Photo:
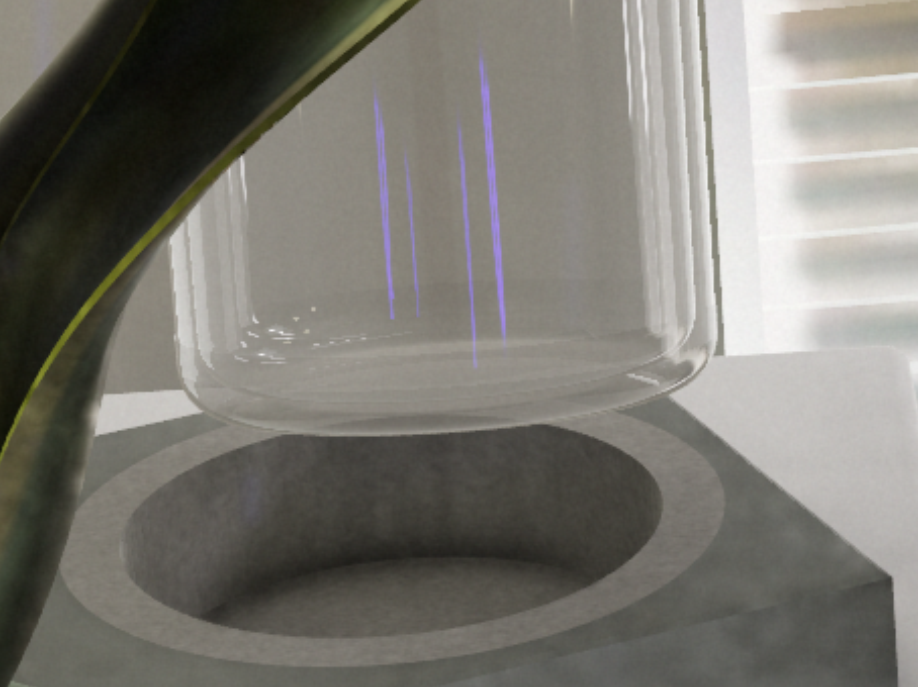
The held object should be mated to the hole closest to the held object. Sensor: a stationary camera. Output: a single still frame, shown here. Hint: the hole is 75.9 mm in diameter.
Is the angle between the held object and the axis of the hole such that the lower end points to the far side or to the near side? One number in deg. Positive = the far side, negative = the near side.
-14
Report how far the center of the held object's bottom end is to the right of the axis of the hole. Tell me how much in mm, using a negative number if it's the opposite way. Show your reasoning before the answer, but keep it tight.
Lower end at (450, 398), hole at (390, 520)
Gap along the axis ≈ 17.2 mm
Pushed straight in, it lands at (460, 512)
Its miss has a component of 70.6 px right
Scale that way ≈ 7.17 px/mm
Offset = 70.6 / 7.17 = 9.8 mm
Final answer: 9.8
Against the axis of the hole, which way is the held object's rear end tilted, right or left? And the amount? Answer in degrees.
right, 1 deg
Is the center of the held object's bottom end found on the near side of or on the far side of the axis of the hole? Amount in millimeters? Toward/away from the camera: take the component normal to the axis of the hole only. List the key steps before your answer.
Lower end at (450, 398), hole at (390, 520)
Gap along the axis ≈ 17.2 mm
Pushed straight in, it lands at (460, 512)
Its miss has a component of 2.1 px to the far side
Scale that way ≈ 2.86 px/mm
Offset = 2.1 / 2.86 = 0.7 mm
Final answer: far side, 0.7 mm
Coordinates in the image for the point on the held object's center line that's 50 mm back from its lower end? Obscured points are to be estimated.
(424, 37)
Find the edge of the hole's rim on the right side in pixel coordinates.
(661, 495)
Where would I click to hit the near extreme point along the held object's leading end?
(457, 436)
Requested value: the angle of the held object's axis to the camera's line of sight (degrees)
82 deg
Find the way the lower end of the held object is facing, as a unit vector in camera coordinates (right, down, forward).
[0.07, 0.99, 0.14]
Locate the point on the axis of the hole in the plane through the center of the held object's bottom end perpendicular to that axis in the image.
(379, 407)
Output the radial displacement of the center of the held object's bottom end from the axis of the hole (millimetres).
9.9 mm
